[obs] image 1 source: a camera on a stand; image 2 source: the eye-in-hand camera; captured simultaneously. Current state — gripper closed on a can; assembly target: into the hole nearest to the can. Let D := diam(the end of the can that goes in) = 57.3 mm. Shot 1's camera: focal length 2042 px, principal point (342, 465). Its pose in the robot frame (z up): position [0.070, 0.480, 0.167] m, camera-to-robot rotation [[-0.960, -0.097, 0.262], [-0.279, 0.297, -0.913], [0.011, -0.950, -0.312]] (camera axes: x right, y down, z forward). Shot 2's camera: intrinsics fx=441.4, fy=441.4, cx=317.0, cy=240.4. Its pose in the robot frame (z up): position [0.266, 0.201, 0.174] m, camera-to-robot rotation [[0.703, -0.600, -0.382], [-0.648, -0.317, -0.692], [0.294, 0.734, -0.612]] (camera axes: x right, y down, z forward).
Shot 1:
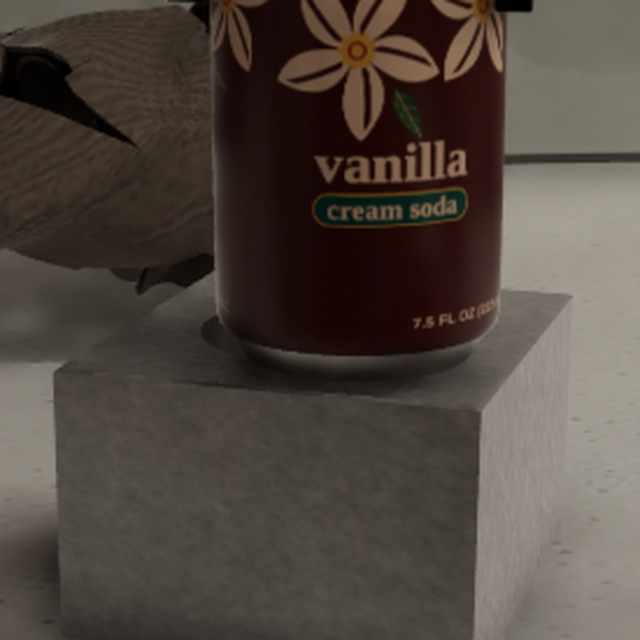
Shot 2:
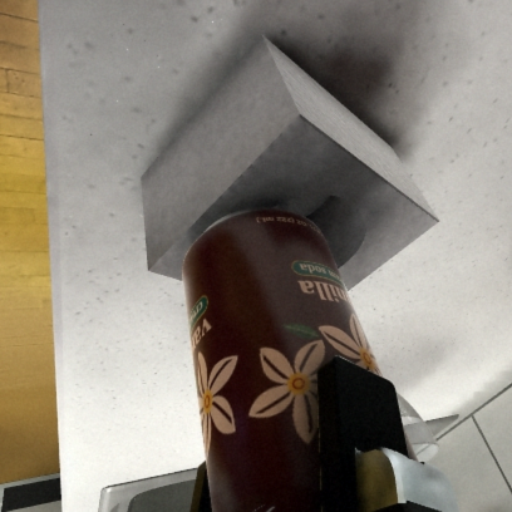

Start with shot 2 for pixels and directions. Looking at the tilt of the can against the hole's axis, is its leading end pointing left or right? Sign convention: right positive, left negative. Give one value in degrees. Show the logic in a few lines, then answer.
Leading end at (252, 247)
50 mm back along its center line: (282, 357)
If it were straight, that would be at (283, 358)
The difference has a component of 0.5 px left
At about 3.01 px/mm, that's 0.5 / 3.01 = 0.2 mm
Its rear end leans asin(0.2 / 50) = 0° that way
Final answer: 0
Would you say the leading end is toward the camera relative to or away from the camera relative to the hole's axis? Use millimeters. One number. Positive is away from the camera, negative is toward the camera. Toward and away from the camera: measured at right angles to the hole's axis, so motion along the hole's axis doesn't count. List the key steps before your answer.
Shot 2: leading end at (252, 247), hole at (303, 245)
Shot 1: leading end at (357, 351), hole at (336, 330)
Let g be the gap along the axis, d the offset away from shot 2's camera, and s the offset to the right in shot 2
s ≈ -20.2 mm
In shot 2 it looks -6.1 mm out along the axis: 0.79 g + 0.61 d + 0.04 s = -6.1
In shot 1 it looks 4.5 mm across the axis (right is positive): 0.78 d - 0.62 s = 4.5
Solving: g = 1.2 mm, d = -10.3 mm
Final answer: -10.3
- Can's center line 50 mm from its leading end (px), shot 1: (359, 104)
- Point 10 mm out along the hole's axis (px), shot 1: (336, 284)
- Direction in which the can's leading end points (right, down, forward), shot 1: [0.00, 0.95, 0.32]
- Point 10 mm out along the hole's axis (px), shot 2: (309, 263)
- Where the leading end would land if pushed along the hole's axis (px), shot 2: (252, 245)
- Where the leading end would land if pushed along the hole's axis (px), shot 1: (357, 358)
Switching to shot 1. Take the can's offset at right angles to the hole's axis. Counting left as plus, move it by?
4.6 mm
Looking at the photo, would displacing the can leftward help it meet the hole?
Yes
